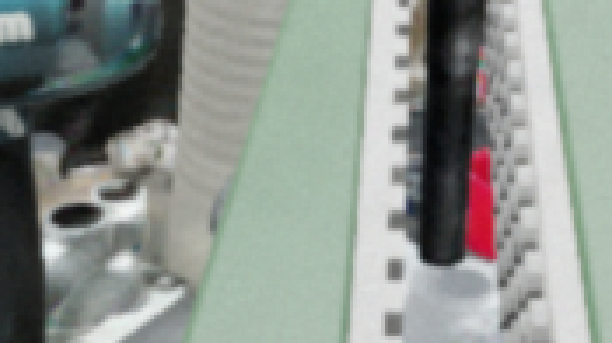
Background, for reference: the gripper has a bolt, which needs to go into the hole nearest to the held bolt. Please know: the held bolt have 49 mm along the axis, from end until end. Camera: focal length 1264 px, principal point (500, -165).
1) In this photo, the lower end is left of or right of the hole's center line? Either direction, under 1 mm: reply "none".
Left
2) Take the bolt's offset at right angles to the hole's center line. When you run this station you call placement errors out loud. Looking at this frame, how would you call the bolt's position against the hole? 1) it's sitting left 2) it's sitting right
1
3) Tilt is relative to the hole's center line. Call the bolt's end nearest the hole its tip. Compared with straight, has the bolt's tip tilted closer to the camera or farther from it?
Farther from the camera.
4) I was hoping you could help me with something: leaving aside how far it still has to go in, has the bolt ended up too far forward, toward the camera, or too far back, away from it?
back
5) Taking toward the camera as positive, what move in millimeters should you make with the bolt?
1.8 mm
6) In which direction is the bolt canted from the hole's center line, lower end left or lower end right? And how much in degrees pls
Right, 3 degrees
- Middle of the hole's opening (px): (461, 280)
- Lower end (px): (441, 260)
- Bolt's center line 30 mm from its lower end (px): (453, 39)
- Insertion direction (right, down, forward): [-0.13, 0.98, 0.18]
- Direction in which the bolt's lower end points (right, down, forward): [-0.06, 0.91, 0.42]
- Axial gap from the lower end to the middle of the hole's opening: 1.1 mm
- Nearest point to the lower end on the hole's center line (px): (462, 271)
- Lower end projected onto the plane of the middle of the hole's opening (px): (439, 269)
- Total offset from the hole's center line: 3.2 mm
